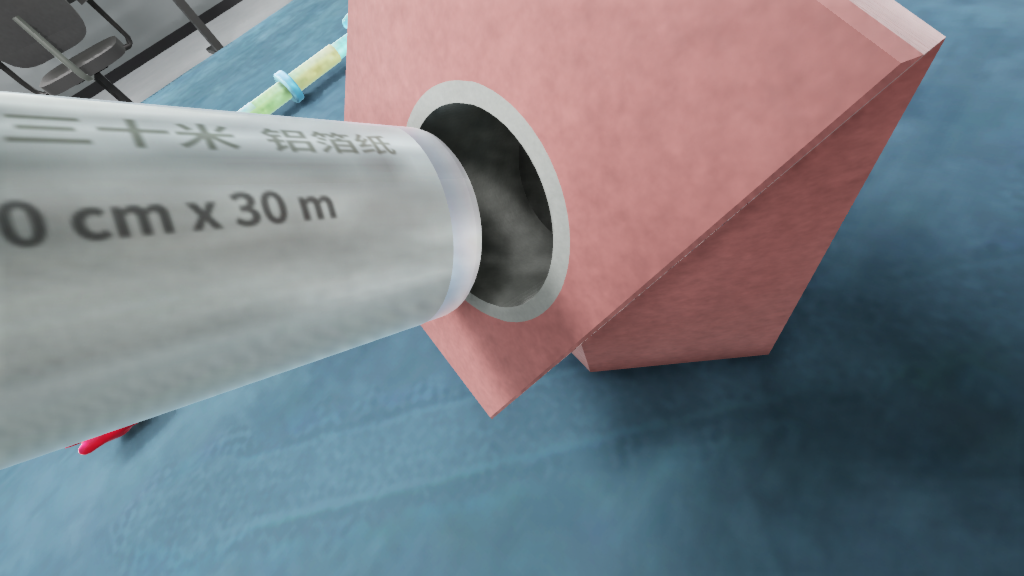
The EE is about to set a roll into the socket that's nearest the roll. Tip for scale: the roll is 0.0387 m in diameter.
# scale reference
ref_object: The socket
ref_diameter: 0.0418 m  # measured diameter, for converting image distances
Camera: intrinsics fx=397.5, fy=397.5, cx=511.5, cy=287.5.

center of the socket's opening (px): [472, 214]
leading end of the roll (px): [423, 226]
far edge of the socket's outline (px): [425, 232]
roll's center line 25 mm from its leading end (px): [299, 242]
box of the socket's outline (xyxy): [411, 103, 553, 307]
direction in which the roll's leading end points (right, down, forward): [0.66, -0.22, 0.72]
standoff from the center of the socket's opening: 7 mm
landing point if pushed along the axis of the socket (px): [448, 216]
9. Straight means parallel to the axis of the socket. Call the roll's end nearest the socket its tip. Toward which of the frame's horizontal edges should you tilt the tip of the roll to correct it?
Toward the top edge
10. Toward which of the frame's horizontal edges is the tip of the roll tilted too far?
Toward the bottom edge
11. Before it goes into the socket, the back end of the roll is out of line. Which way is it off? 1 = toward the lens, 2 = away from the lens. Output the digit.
1
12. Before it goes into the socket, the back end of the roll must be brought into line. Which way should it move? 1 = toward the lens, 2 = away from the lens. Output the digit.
2
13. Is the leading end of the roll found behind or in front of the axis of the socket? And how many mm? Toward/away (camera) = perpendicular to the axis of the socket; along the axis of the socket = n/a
9 mm behind
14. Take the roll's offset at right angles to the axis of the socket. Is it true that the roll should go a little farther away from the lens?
No
